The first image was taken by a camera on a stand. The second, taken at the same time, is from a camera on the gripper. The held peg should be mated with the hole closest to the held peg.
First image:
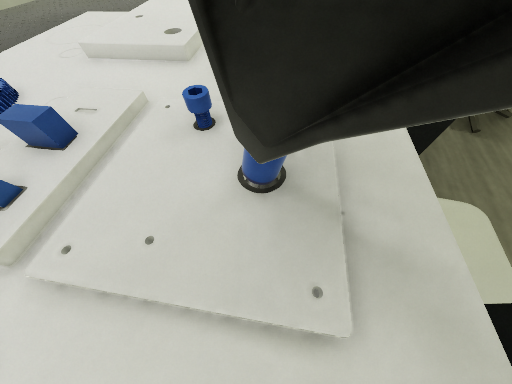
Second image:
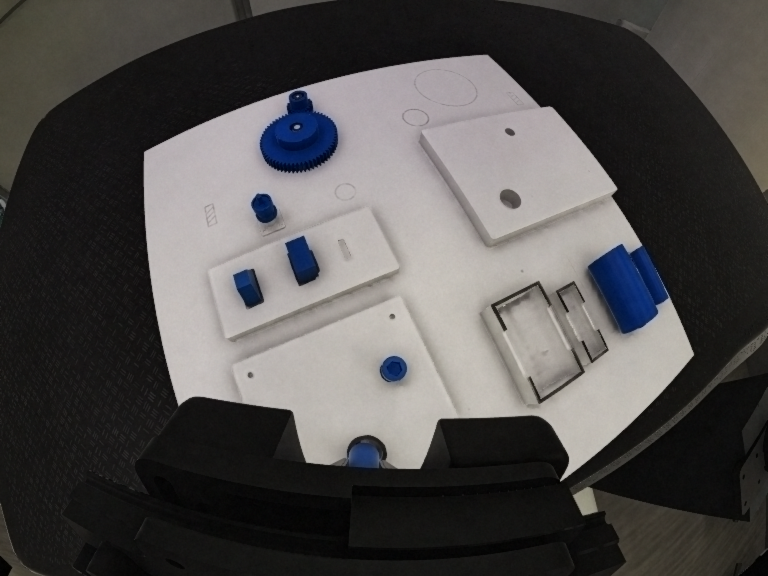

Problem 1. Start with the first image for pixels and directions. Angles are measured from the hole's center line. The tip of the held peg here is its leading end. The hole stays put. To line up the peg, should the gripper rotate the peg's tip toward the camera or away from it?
Rotate the tip 7° toward the camera.
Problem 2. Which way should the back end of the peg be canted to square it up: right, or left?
It should be canted left.
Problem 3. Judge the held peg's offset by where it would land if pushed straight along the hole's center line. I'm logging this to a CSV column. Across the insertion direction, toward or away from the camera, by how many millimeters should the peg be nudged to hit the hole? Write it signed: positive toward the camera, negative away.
-1.5
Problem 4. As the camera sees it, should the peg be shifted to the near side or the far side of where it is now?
the far side
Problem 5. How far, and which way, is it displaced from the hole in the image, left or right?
0.8 mm left
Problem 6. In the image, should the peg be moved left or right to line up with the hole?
Right
